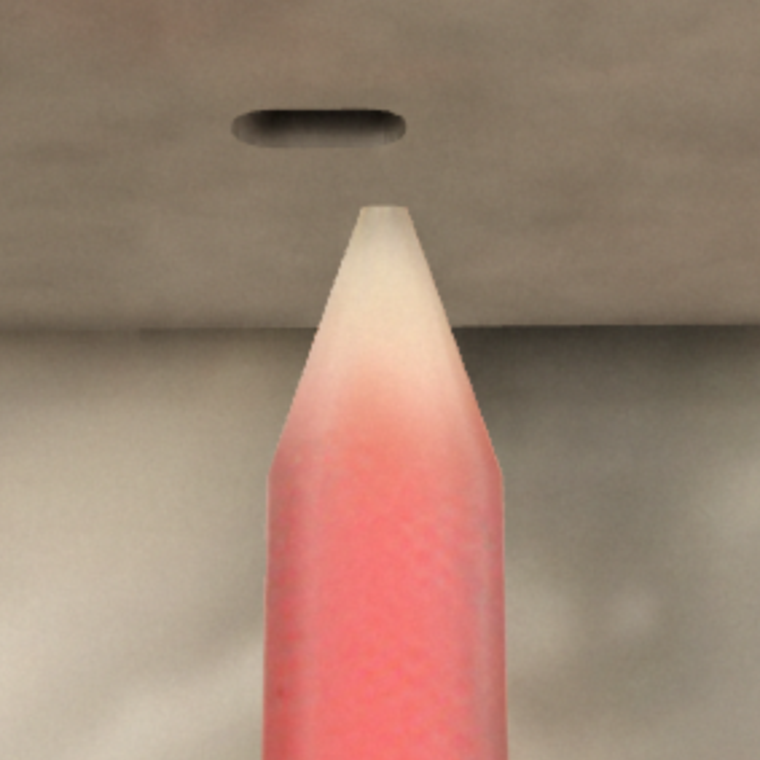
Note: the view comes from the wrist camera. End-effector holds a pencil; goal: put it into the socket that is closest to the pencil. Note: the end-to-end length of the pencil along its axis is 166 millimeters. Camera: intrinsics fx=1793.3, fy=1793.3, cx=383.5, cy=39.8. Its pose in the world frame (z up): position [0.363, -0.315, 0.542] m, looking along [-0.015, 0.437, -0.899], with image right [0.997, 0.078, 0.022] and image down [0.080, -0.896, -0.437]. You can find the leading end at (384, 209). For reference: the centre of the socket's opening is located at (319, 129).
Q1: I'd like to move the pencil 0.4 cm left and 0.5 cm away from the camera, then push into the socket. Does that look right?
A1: Not yet. Tilt the pencil's rear end 7° toward the camera, pivoting on its leading end. Then make that move, and push it straight in.
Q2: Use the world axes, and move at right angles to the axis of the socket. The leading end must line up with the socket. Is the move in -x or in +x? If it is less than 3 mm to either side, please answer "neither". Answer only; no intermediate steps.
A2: -x
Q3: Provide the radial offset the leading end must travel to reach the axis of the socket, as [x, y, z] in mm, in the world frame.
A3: [-3.7, -0.4, -4.7]
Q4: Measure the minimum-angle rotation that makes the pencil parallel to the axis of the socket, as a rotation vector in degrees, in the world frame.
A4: [-7, -1, 1]
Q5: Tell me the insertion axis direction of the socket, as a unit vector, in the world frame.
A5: [-0.09, 1.00, 0.00]
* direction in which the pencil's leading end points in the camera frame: [0.00, -0.94, 0.33]
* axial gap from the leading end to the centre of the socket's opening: 0.7 cm
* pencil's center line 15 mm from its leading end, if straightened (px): (388, 472)
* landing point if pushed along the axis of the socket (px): (382, 97)
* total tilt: 7°
